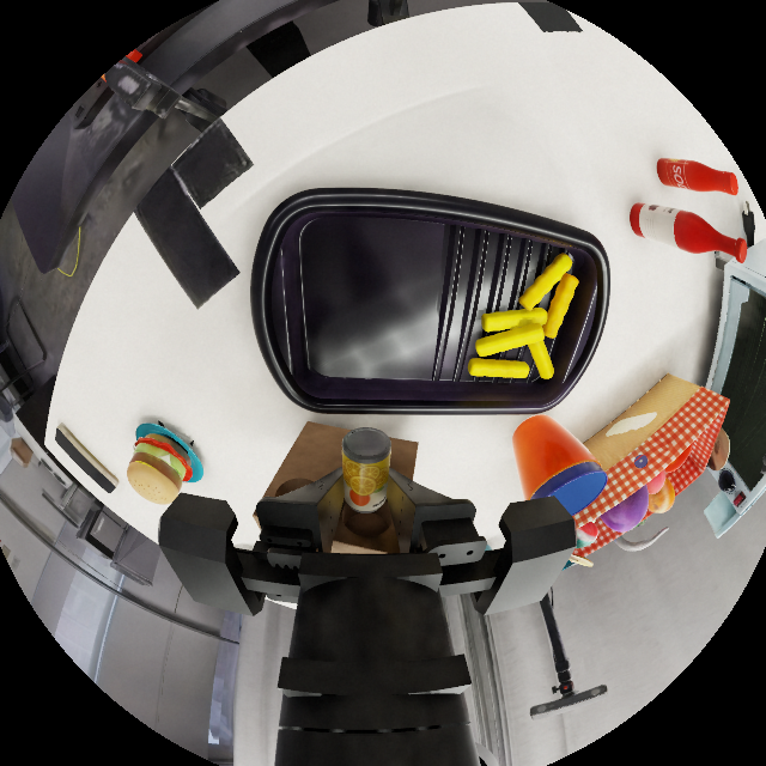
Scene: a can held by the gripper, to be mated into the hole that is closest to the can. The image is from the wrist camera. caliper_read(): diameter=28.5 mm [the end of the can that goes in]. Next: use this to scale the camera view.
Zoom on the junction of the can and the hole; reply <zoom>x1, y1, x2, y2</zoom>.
<zoom>230, 400, 410, 580</zoom>
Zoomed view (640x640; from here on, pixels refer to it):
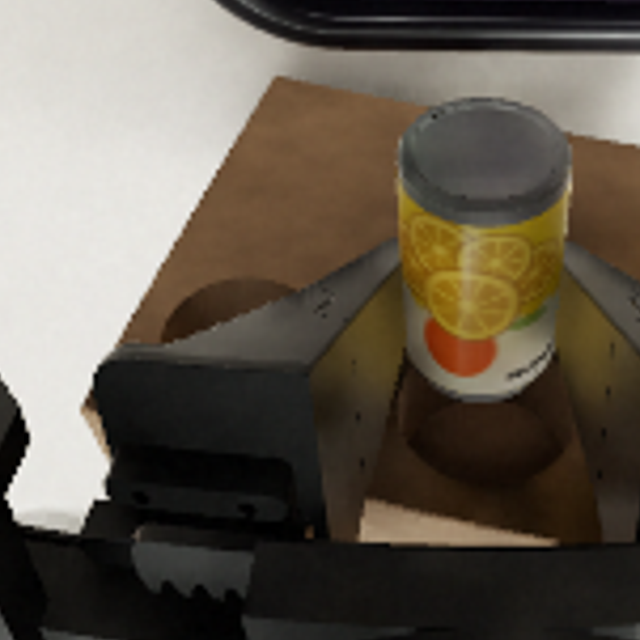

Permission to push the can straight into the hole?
Not yet. Swing the can's tail end 5 degrees toward the viewer, pivoting on its leading end. Shift the can 2.0 mm to the right and 10.5 mm toward the viewer. Then guide it straight in.

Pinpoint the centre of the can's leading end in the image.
[479, 355]

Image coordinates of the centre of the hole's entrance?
[488, 406]

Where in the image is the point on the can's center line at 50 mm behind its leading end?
[484, 162]

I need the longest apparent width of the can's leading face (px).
124 px

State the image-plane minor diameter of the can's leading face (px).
95 px

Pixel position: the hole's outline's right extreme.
[579, 409]

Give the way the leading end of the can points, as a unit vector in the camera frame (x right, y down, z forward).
[-0.06, 0.88, 0.47]

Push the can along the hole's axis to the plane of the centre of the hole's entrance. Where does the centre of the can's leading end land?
[479, 360]

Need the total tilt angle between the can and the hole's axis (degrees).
5 degrees
